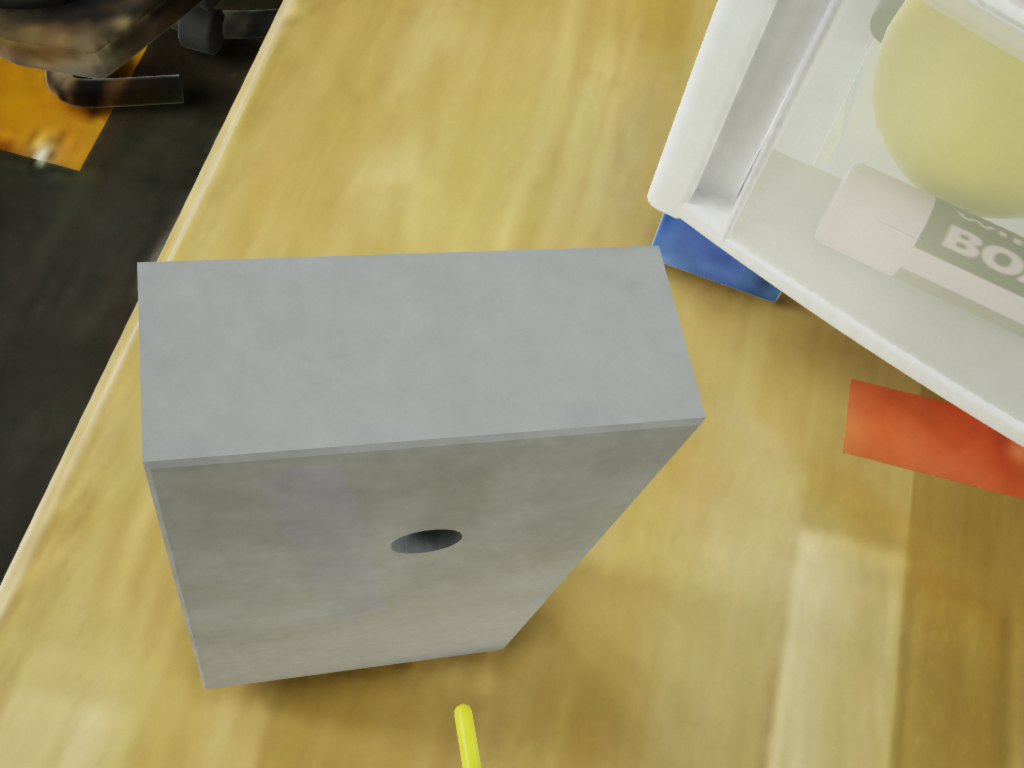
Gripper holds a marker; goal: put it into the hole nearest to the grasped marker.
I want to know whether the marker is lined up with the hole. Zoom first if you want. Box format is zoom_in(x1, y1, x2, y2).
zoom_in(260, 448, 580, 768)
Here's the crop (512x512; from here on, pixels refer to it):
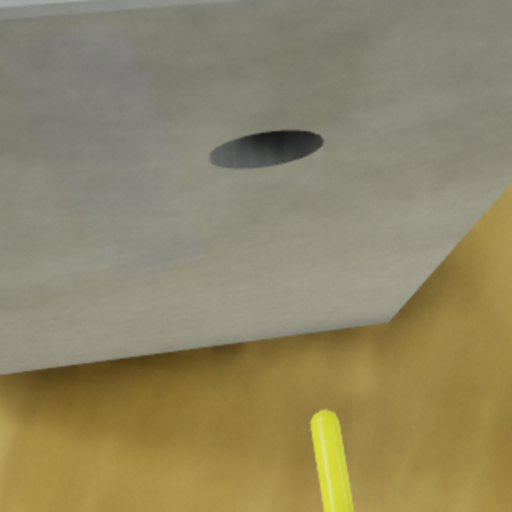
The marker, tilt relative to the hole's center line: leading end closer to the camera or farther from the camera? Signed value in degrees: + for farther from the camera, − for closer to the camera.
-0.7
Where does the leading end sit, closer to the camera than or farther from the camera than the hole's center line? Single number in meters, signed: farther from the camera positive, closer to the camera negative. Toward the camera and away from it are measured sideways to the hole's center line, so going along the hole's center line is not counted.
0.0042
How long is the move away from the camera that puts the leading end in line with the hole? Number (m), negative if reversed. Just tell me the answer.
-0.0042
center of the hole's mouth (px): [266, 150]
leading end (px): [322, 409]
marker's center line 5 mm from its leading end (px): [332, 468]
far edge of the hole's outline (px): [268, 166]
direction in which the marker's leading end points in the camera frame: [-0.19, -0.90, 0.40]
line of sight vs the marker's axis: 82.4°
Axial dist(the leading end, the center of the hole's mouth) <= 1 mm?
no
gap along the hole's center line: 0.0228 m
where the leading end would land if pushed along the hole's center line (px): [285, 160]
